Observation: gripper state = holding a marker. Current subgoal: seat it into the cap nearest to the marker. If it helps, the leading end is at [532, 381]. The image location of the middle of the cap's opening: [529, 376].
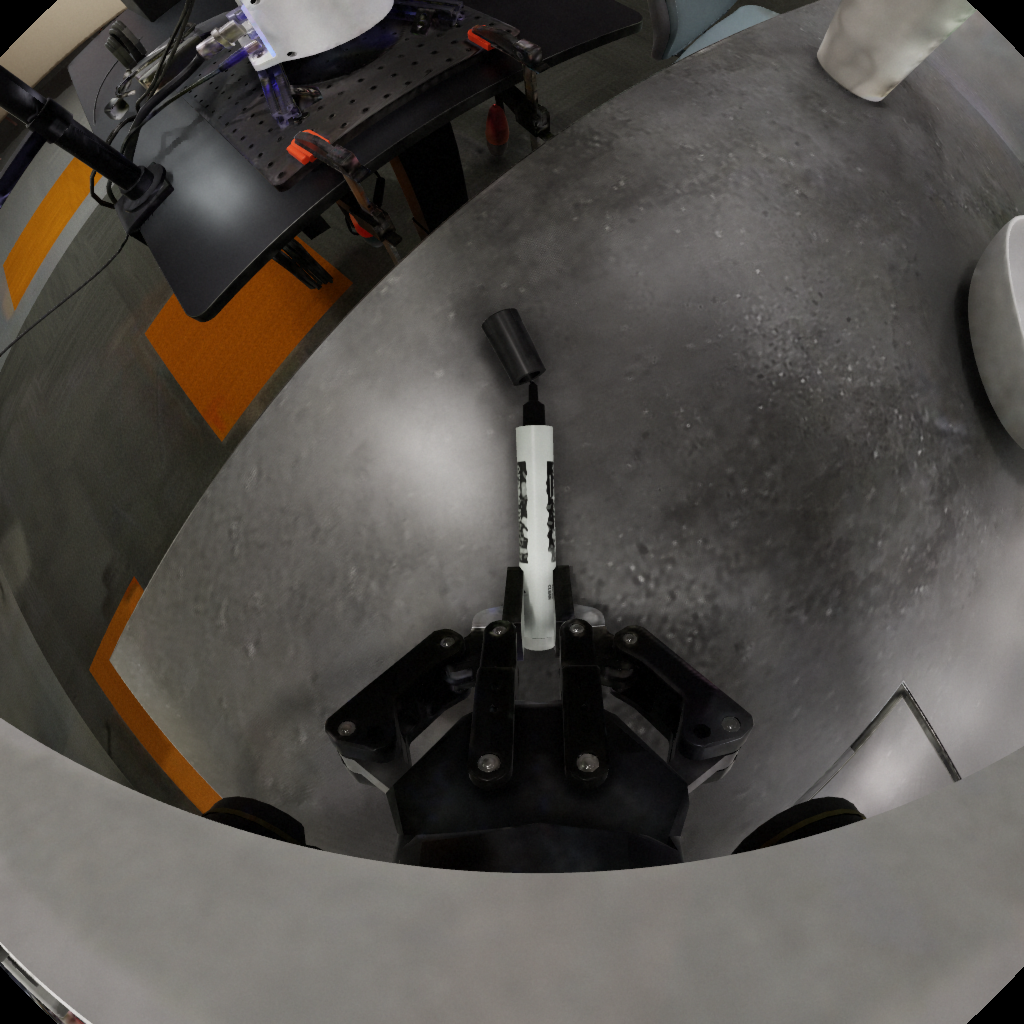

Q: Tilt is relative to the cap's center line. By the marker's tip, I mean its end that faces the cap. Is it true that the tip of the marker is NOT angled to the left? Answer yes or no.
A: yes
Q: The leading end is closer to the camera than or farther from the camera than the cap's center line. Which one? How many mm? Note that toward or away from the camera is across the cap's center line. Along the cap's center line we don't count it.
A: closer, 2.0 mm
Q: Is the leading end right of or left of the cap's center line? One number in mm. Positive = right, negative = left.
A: 0.4
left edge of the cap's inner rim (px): [518, 382]
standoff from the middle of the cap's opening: 2.8 mm
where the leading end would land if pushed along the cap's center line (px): [530, 375]
